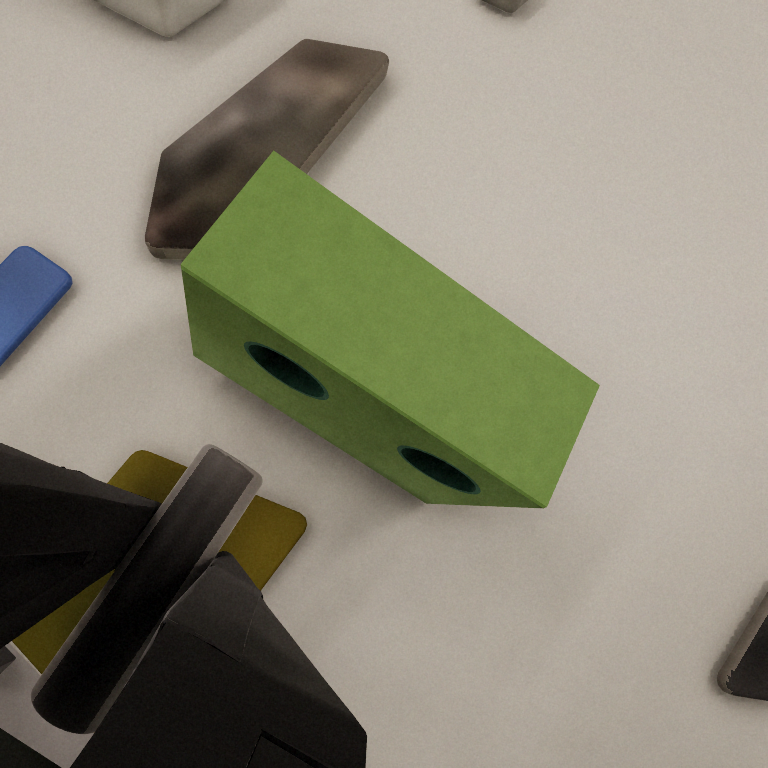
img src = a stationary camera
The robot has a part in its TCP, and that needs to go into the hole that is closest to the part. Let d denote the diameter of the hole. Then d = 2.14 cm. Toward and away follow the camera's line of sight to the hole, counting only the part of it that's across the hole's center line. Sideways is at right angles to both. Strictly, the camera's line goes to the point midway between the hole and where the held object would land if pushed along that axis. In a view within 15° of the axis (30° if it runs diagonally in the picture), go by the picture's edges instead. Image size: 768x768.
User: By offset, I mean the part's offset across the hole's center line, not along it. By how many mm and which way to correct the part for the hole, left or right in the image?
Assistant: 2 mm left
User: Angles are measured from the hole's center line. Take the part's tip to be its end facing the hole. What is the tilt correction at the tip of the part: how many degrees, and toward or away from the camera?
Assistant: 2.0° away from the camera
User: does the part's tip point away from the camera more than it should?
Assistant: no
